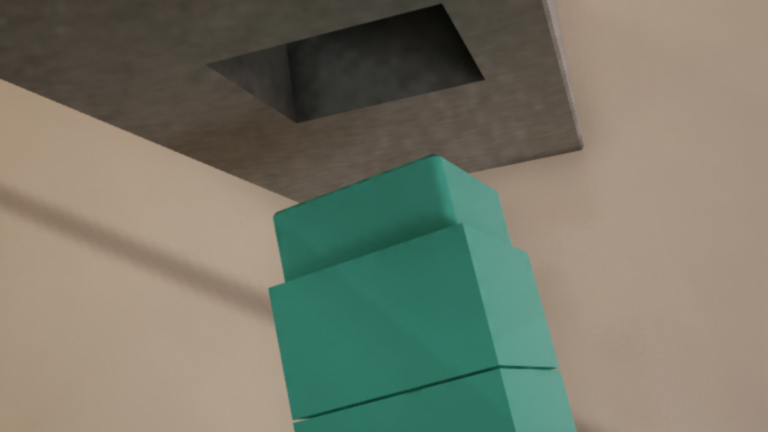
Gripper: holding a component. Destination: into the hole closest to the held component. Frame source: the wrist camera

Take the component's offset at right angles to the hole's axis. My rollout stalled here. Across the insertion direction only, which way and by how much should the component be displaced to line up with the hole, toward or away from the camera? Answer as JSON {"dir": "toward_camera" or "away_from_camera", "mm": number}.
{"dir": "toward_camera", "mm": 5}

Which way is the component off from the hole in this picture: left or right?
right

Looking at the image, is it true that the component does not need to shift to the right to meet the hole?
Yes

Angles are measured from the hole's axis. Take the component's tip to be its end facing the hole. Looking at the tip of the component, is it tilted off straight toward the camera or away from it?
Away

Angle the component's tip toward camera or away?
toward

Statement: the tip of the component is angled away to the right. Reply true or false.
false
